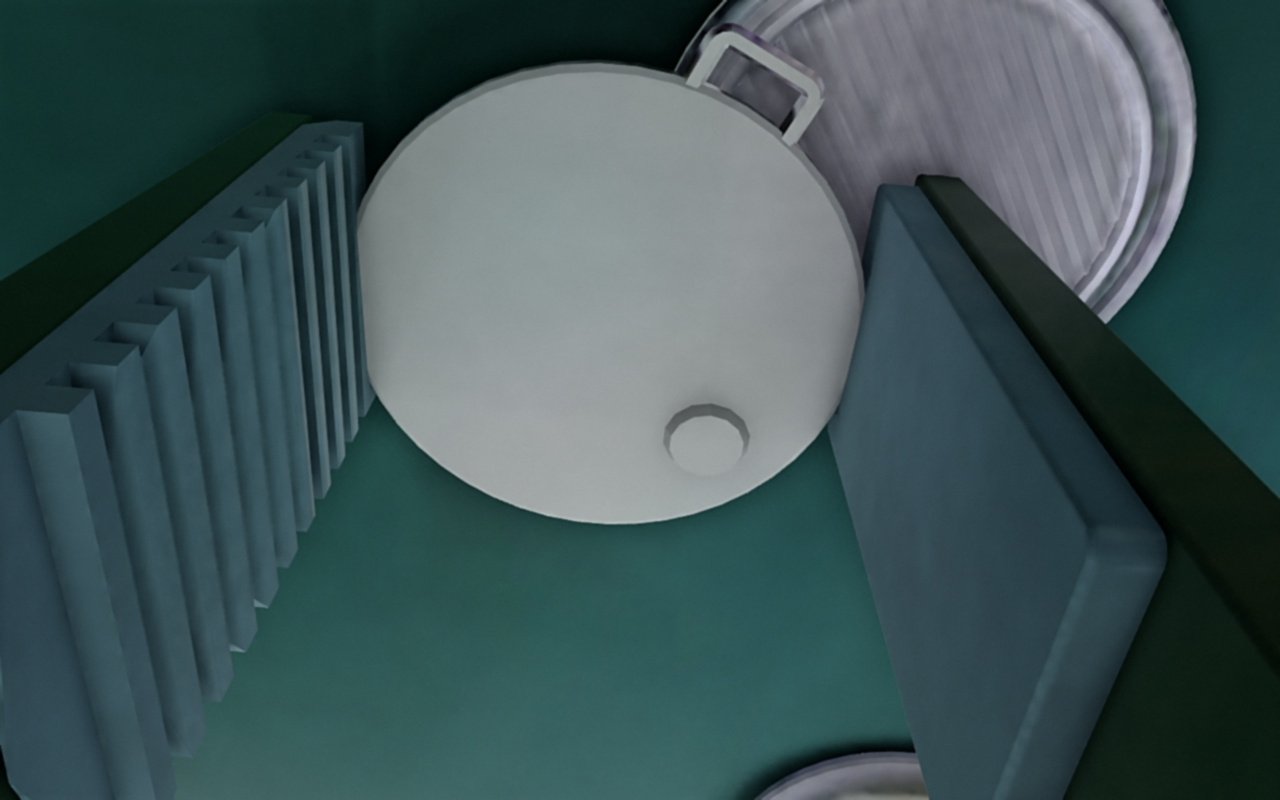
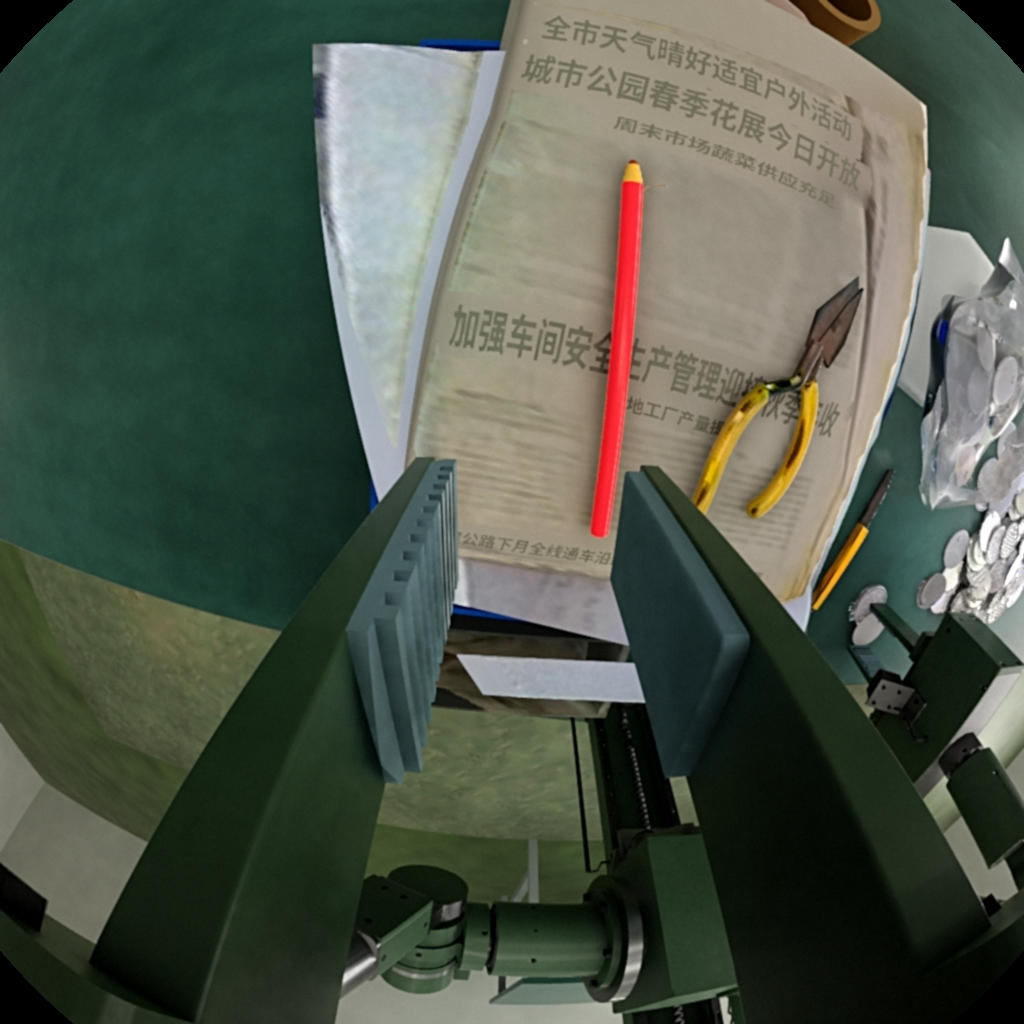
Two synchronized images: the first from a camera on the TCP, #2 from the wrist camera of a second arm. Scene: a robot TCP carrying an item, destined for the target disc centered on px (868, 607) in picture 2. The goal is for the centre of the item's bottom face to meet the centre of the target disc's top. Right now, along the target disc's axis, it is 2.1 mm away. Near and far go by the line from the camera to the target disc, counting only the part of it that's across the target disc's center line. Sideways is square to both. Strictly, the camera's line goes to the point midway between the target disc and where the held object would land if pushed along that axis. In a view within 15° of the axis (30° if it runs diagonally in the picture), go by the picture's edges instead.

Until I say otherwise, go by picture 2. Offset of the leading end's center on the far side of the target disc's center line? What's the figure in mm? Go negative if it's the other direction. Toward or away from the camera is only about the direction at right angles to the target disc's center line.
21
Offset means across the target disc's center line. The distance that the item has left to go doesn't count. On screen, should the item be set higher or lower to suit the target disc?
higher
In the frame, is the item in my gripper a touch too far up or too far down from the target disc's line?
down
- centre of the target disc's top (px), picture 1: [906, 172]
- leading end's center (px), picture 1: [617, 297]
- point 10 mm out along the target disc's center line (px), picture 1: [933, 226]
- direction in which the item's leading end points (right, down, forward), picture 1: [0.05, -0.55, 0.83]
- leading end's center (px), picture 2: [868, 627]
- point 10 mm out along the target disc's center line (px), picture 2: [874, 613]
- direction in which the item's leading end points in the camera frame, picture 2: [0.02, -0.42, 0.91]
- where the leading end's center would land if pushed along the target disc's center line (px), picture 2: [867, 625]
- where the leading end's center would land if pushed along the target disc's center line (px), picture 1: [619, 285]
